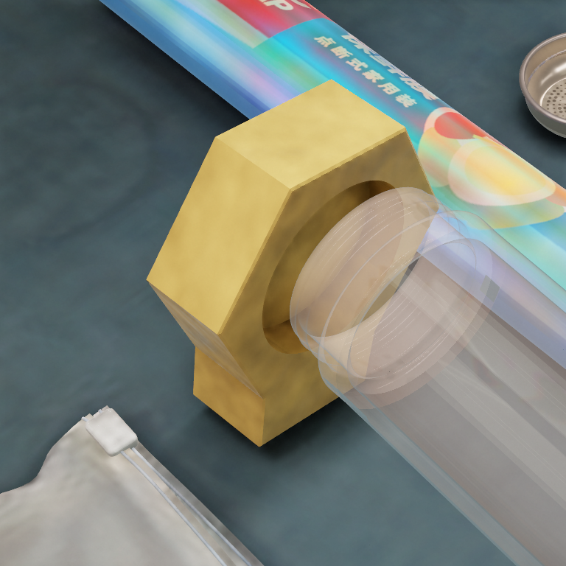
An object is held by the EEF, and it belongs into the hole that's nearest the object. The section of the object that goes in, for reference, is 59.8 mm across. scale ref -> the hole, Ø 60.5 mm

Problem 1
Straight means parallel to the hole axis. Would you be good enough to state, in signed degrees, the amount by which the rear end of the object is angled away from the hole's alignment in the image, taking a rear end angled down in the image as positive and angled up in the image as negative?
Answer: +5.8°
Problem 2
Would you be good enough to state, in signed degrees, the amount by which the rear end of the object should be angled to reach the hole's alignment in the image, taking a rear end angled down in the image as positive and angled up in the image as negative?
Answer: -5.8°
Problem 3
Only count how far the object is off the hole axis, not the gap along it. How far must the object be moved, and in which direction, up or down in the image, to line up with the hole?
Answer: 5.6 mm down
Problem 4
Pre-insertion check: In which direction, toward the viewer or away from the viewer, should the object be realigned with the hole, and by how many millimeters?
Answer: Toward the viewer, 5.4 mm
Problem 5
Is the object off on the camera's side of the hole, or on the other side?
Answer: the other side
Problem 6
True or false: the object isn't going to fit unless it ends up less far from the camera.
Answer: True
